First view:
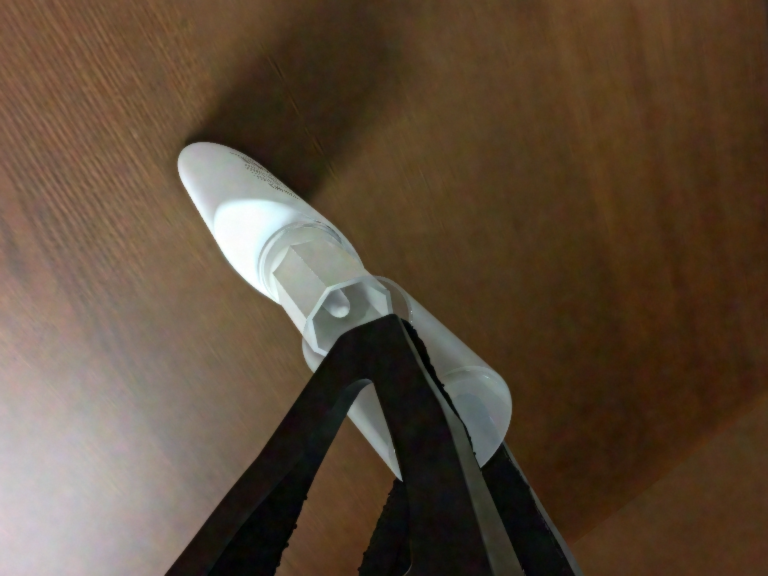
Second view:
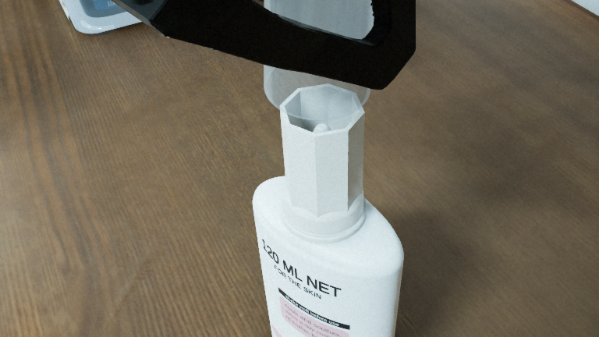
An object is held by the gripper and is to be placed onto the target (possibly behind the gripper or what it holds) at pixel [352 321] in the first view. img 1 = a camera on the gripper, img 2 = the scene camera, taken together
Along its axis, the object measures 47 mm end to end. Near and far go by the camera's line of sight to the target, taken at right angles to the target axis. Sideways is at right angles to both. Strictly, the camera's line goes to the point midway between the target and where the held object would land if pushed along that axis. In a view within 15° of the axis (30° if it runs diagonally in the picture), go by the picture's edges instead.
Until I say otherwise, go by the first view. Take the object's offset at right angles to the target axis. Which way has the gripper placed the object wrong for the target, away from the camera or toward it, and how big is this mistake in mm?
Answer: Toward the camera, 2 mm.
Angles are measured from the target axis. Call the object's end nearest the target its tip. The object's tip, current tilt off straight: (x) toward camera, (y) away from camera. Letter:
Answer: x
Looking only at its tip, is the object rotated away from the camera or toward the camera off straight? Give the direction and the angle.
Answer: Toward the camera, 4.3°
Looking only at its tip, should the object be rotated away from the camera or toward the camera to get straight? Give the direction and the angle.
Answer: Away from the camera, 4.3°
